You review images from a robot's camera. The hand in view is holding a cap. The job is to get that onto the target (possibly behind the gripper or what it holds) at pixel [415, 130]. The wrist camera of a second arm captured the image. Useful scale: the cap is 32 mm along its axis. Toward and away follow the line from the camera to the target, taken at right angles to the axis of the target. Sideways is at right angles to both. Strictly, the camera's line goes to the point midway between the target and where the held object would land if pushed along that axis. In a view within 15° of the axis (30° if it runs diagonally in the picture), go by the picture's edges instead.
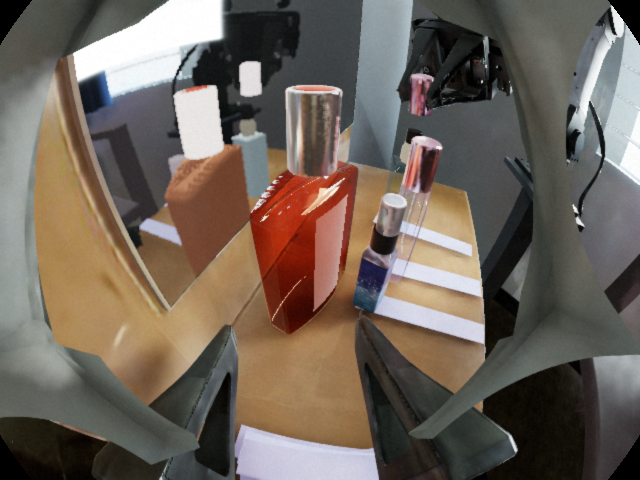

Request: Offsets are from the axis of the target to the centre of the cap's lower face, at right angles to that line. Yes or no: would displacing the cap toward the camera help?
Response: Yes
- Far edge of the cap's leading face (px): (420, 109)
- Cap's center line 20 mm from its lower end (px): (421, 89)

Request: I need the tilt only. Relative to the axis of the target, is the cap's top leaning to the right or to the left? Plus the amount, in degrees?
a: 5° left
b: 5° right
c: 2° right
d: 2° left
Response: a

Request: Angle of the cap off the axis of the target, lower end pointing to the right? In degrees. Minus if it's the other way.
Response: 5
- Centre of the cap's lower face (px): (420, 112)
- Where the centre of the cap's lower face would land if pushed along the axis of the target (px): (417, 128)

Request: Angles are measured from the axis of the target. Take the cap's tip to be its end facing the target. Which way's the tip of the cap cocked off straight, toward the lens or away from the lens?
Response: Away
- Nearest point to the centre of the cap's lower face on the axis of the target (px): (418, 114)
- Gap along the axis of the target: 13.7 mm
